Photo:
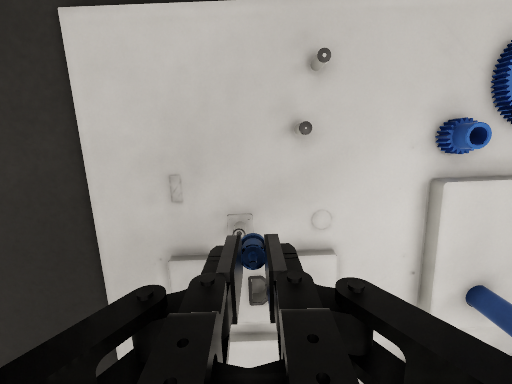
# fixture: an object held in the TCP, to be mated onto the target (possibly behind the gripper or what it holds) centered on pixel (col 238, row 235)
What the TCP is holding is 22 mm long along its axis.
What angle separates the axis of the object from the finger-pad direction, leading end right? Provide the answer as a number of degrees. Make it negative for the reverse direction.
0
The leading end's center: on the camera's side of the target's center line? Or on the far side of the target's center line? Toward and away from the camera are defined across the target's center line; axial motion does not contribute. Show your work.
Leading end at (253, 245), target at (238, 235)
Gap along the axis ≈ 24.6 mm
Pushed straight on, it lands at (253, 229)
Its miss has a component of 6.7 px towards the camera
Scale that way ≈ 1.5 px/mm
Offset = 6.7 / 1.5 = 4.5 mm
Final answer: camera's side
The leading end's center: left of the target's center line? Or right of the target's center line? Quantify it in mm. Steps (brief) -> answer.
Leading end at (253, 245), target at (238, 235)
Gap along the axis ≈ 24.6 mm
Pushed straight on, it lands at (253, 229)
Its miss has a component of 13.8 px right
Scale that way ≈ 1.58 px/mm
Offset = 13.8 / 1.58 = 8.7 mm
Final answer: right, 8.7 mm
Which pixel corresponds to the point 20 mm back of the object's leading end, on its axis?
(252, 262)
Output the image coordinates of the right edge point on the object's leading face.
(266, 246)
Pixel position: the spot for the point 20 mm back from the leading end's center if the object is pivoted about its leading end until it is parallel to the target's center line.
(253, 262)
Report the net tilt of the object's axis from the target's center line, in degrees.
0 deg
